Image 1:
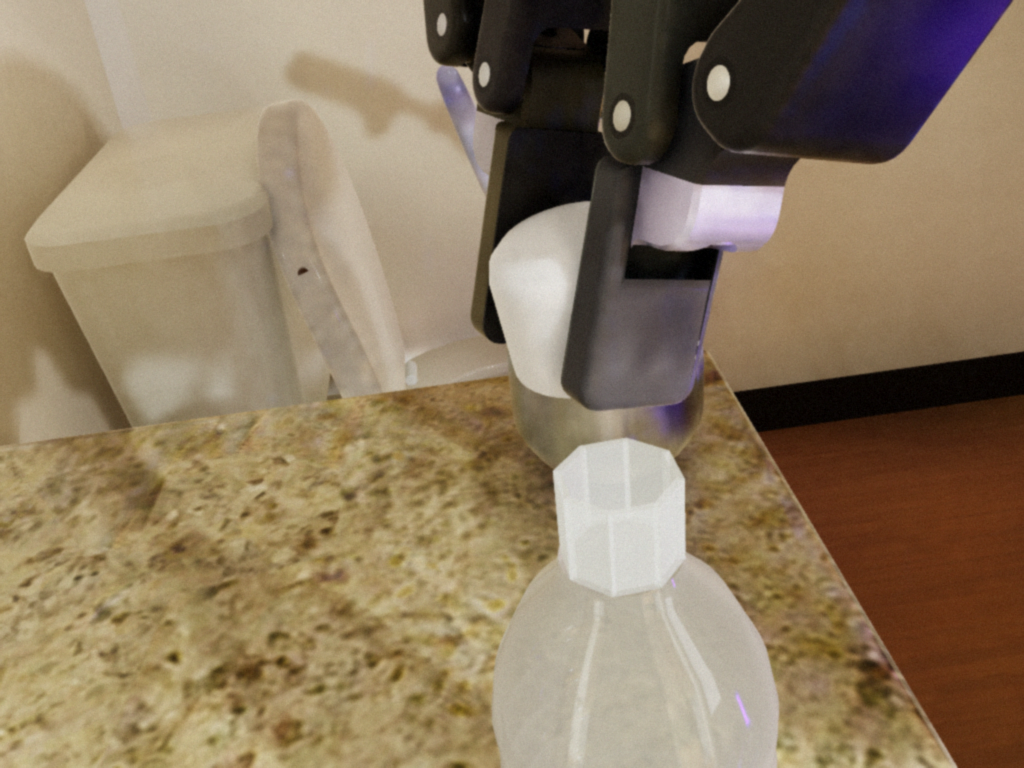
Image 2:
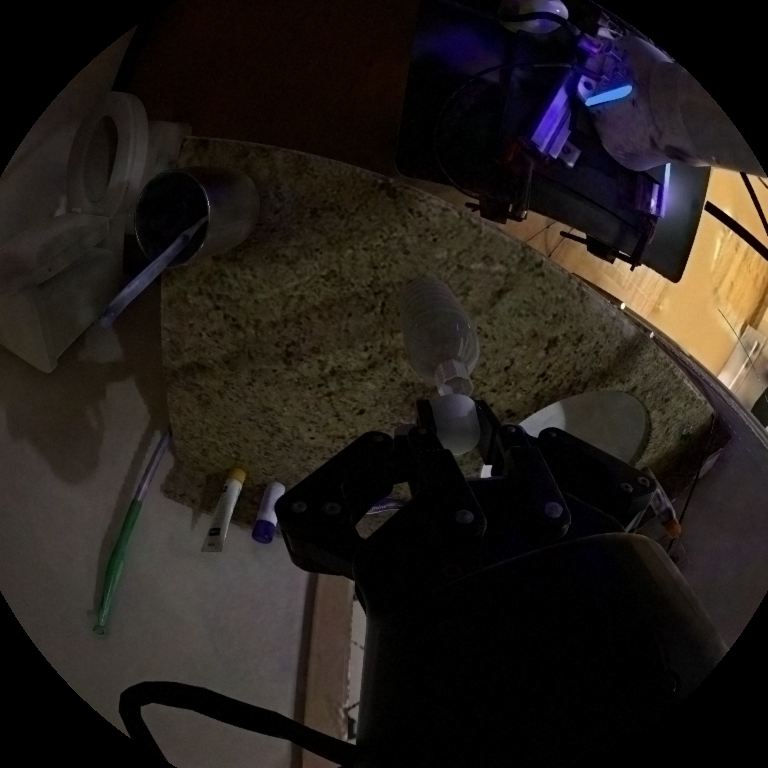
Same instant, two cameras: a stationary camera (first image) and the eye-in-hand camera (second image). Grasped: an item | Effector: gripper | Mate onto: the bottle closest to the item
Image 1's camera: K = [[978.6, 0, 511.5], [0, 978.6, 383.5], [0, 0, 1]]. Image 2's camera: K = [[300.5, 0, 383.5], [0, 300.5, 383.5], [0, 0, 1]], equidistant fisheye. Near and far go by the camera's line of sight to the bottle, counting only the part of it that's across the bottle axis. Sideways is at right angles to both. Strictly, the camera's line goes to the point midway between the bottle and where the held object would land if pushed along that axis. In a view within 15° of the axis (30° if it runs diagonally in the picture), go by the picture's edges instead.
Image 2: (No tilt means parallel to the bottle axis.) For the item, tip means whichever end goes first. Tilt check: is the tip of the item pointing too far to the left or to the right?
right
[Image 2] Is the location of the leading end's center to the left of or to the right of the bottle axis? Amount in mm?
6.6 mm left
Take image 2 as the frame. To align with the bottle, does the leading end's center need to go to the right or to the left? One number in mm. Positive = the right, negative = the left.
+6.6
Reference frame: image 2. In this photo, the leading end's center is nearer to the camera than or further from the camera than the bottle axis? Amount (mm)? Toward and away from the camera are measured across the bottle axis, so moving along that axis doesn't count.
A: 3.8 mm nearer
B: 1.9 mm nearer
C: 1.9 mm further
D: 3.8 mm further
A
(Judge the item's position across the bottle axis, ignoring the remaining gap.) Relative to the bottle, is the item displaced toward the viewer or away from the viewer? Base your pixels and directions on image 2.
Toward the viewer
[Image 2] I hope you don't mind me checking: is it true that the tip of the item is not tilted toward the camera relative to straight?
No
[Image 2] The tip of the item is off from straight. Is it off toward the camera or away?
toward
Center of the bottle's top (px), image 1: (617, 474)
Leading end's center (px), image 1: (594, 349)
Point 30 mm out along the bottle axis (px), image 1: (609, 323)
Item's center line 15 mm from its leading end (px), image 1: (575, 274)
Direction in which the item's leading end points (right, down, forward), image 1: [0.25, 0.81, 0.54]
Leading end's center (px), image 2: (451, 410)
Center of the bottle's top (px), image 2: (456, 389)
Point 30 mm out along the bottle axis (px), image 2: (466, 422)
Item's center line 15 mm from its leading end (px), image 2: (454, 432)
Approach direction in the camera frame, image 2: [0.00, -0.58, 0.82]
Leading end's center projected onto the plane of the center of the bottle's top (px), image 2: (445, 388)
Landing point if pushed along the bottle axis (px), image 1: (600, 452)
